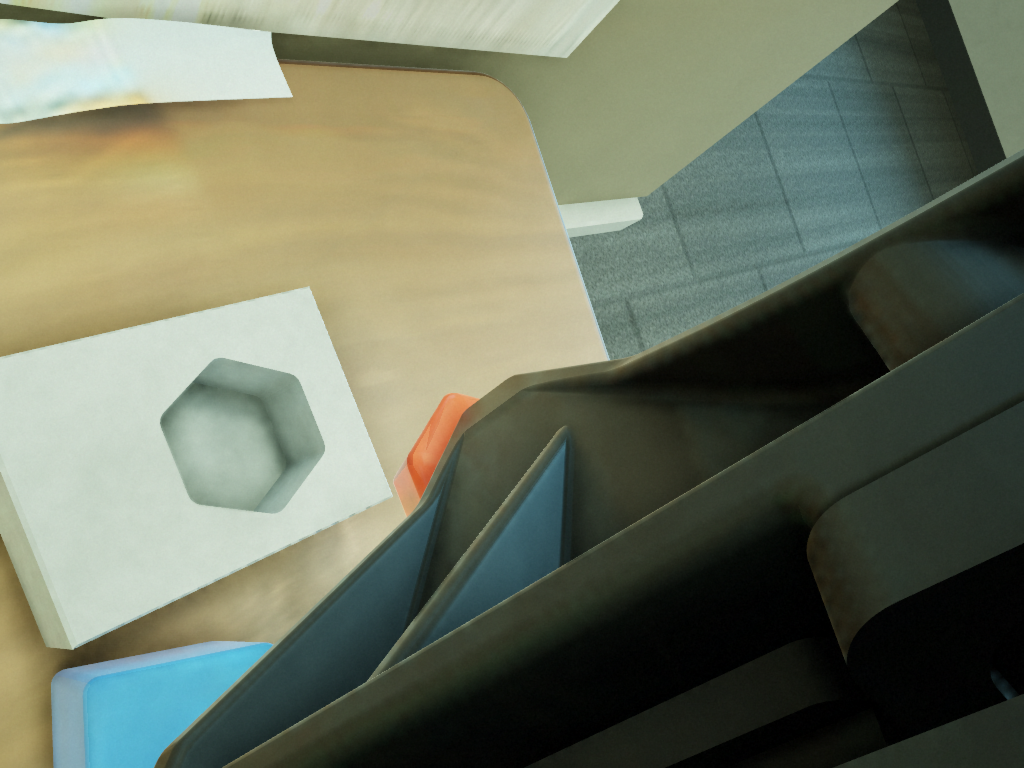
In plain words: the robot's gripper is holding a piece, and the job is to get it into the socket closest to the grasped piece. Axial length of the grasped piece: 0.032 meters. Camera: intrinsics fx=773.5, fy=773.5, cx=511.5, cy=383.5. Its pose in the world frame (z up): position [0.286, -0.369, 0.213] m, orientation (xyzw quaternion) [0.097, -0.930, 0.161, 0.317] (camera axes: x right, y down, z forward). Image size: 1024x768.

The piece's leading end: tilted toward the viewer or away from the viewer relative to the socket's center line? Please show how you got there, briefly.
If it were straight, the piece would be seen about 33° from end-on
It's seen about 38° from end-on
Its rear end leans 38 - 33 = 5° away from the viewer, so its leading end points toward the viewer
Answer: toward

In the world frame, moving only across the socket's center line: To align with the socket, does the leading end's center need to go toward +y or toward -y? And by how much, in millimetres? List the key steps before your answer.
Move toward the bottom of the picture ≈ -20.3 mm, along [-0.52, 0.85, 0.00]
Move away from the viewer ≈ -17.6 mm, along [-0.85, -0.52, 0.00]
y: -20.3 × 0.85 + -17.6 × -0.52 = -8.1 mm
Answer: -y, 8.1 mm

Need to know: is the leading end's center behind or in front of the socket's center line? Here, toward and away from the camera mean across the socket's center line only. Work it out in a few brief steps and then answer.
Leading end at (428, 487), socket at (247, 435)
Gap along the axis ≈ 24.9 mm
Pushed straight in, it lands at (361, 504)
Its miss has a component of 84.2 px away from the viewer
Scale that way ≈ 4.79 px/mm
Offset = 84.2 / 4.79 = 17.6 mm
Answer: behind

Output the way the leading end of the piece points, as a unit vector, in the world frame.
[0.07, 0.03, -1.00]

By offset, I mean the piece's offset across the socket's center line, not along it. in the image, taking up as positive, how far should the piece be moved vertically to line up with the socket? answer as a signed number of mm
+20.3 mm

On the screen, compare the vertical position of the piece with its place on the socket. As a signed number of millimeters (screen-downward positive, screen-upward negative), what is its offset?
+20.3 mm

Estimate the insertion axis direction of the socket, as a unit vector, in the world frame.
[0.00, 0.00, -1.00]
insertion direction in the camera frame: [-0.62, 0.24, 0.75]
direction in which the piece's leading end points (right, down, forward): [-0.67, 0.24, 0.70]
